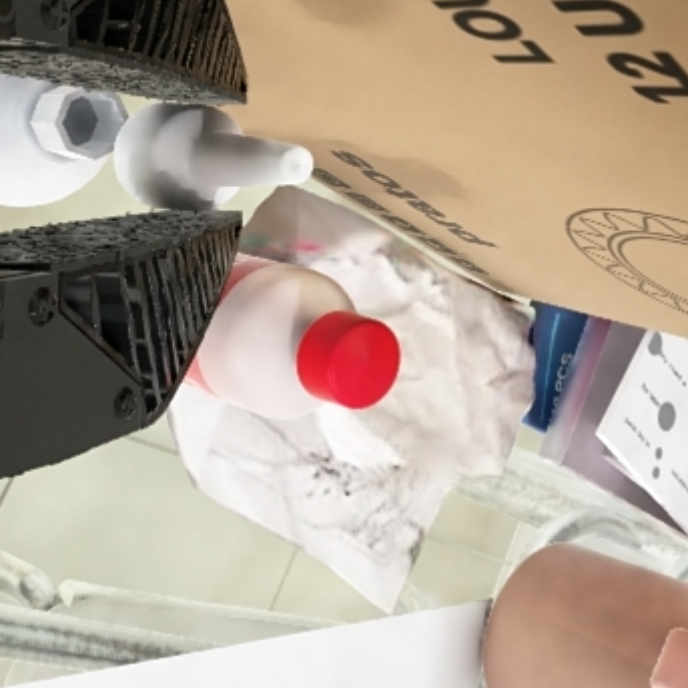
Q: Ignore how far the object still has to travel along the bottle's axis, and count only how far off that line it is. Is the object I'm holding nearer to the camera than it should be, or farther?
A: It's farther than it should be.
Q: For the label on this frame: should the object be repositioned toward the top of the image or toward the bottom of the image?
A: Top
